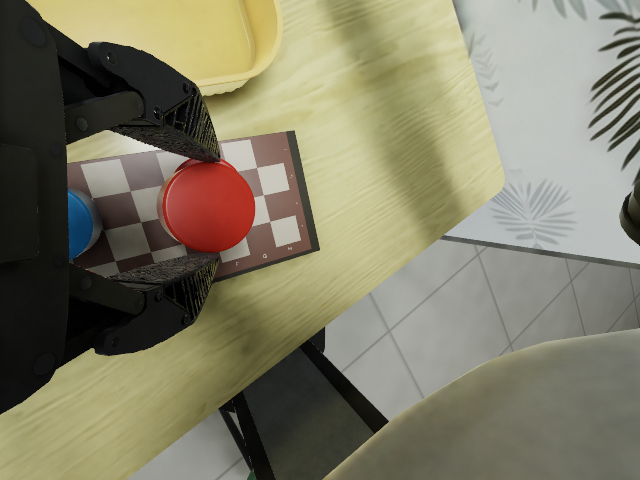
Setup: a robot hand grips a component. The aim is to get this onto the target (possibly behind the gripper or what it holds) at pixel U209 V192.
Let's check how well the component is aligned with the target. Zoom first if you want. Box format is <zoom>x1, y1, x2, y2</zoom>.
<zoom>100, 120, 280, 300</zoom>
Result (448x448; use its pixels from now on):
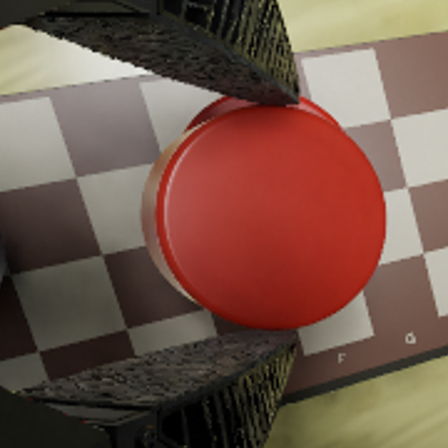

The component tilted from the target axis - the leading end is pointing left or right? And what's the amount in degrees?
Left, 8 degrees

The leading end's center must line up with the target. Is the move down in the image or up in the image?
Up

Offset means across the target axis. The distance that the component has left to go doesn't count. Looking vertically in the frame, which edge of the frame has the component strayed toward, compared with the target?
The bottom edge
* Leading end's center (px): (248, 217)
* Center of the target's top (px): (272, 179)
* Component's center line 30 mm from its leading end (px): (274, 219)
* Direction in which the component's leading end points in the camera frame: [-0.54, -0.10, 0.84]
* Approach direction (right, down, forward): [-0.42, -0.12, 0.90]
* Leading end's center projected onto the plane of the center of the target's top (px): (243, 215)
